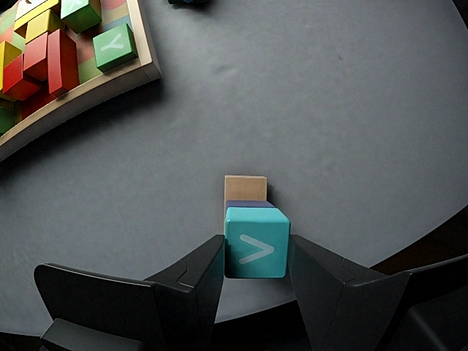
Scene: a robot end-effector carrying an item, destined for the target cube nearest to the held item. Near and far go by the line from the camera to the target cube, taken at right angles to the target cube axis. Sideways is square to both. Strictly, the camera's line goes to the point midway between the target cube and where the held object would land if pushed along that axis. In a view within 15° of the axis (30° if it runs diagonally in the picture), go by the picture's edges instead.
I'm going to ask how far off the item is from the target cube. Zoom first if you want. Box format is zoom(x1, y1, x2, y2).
zoom(210, 180, 310, 280)
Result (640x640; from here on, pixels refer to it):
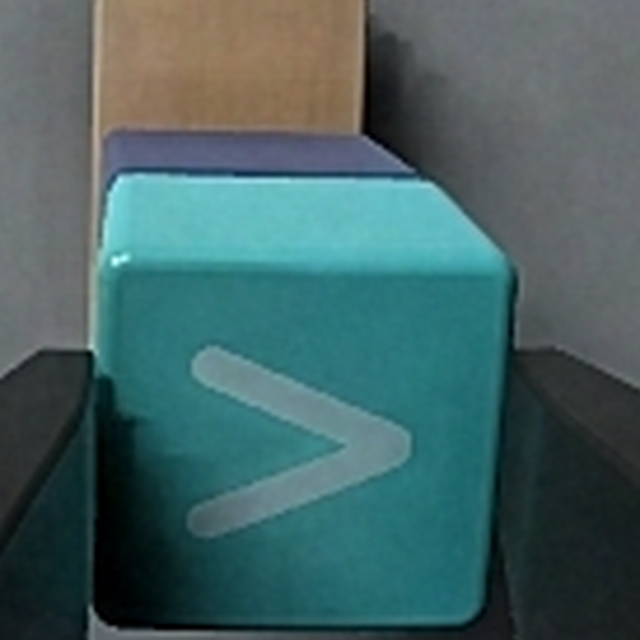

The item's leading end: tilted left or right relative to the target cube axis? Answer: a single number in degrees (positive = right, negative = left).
3

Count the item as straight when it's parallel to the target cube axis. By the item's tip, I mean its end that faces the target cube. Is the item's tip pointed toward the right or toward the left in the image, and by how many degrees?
Toward the right, 3°

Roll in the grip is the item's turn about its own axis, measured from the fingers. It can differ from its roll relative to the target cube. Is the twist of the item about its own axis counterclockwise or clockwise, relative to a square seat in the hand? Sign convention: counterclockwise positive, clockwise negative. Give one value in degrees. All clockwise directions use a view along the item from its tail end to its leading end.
-1

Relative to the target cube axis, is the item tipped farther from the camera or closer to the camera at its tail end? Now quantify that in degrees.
0°

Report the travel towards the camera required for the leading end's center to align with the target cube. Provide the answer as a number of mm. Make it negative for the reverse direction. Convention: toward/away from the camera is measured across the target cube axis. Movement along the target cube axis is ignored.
0

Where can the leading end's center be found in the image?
[271, 336]

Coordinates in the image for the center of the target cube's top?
[266, 331]

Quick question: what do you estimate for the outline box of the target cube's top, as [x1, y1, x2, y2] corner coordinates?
[98, 167, 435, 481]

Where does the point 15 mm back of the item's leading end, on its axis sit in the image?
[285, 390]

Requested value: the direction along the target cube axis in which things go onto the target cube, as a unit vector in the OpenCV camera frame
[-0.05, -0.02, 1.00]

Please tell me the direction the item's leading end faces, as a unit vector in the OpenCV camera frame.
[0.00, -0.05, 1.00]

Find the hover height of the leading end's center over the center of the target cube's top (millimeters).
3

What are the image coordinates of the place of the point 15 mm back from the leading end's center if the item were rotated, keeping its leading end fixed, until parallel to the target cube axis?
[295, 385]

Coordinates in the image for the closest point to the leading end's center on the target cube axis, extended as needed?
[270, 340]

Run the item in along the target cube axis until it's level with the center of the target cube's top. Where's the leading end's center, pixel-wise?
[267, 327]
